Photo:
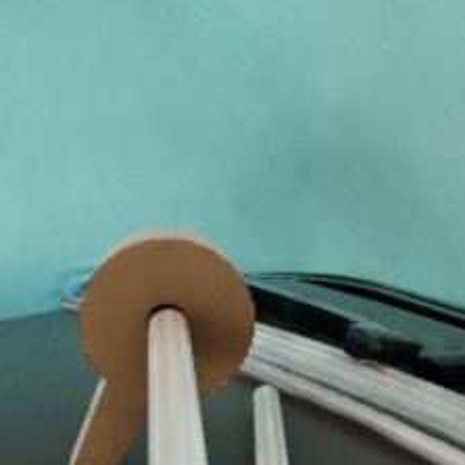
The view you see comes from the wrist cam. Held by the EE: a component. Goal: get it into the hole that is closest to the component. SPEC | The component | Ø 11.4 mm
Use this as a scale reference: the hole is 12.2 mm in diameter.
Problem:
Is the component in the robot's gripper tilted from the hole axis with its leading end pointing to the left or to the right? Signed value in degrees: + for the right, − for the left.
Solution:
0
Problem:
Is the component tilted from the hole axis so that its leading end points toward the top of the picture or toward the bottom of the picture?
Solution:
up
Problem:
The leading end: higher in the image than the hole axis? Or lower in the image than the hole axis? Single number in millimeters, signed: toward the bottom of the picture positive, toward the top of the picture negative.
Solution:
+0.2
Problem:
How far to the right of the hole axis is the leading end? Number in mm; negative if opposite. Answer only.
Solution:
+0.3
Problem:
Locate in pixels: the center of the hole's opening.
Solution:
(166, 323)
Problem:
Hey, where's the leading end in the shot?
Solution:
(168, 326)
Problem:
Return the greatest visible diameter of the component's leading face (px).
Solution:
40 px
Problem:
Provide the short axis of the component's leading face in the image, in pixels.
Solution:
36 px
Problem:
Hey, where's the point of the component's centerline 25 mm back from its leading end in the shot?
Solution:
(170, 357)
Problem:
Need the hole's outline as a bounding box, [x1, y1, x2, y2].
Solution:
[145, 303, 187, 342]
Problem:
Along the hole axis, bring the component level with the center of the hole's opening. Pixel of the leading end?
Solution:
(167, 323)
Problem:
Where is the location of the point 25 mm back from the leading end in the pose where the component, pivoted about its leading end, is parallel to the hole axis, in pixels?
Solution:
(169, 346)
